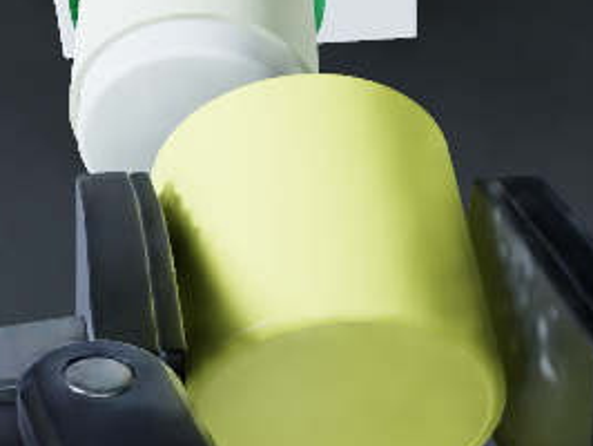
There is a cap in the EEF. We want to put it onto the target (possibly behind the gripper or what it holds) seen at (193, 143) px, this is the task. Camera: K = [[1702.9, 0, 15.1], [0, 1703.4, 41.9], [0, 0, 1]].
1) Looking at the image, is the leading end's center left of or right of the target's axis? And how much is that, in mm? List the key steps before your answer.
Leading end at (298, 180), target at (193, 143)
Gap along the axis ≈ 5.6 mm
Pushed straight on, it lands at (296, 143)
Its miss has a component of 102.7 px right
Scale that way ≈ 9.61 px/mm
Offset = 102.7 / 9.61 = 10.7 mm
Answer: 10.7 mm right
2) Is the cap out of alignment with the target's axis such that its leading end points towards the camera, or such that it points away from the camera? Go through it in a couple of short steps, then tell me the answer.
Leading end at (298, 180)
20 mm back along its center line: (325, 337)
If it were straight, that would be at (307, 327)
The difference has a component of 11.7 px away from the camera
At about 7.32 px/mm, that's 11.7 / 7.32 = 1.6 mm
Its rear end leans asin(1.6 / 20) = 5° that way, so its leading end points towards the camera
Answer: Towards
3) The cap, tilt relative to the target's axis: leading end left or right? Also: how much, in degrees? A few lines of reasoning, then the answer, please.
Leading end at (298, 180)
20 mm back along its center line: (325, 337)
If it were straight, that would be at (307, 327)
The difference has a component of 18.7 px right
At about 10.89 px/mm, that's 18.7 / 10.89 = 1.7 mm
Its rear end leans asin(1.7 / 20) = 5° that way, so its leading end points left
Answer: 5 degrees left
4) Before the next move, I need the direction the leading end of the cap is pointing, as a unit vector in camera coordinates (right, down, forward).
[0.00, -0.67, 0.74]
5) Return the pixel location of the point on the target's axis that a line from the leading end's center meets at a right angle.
(193, 179)
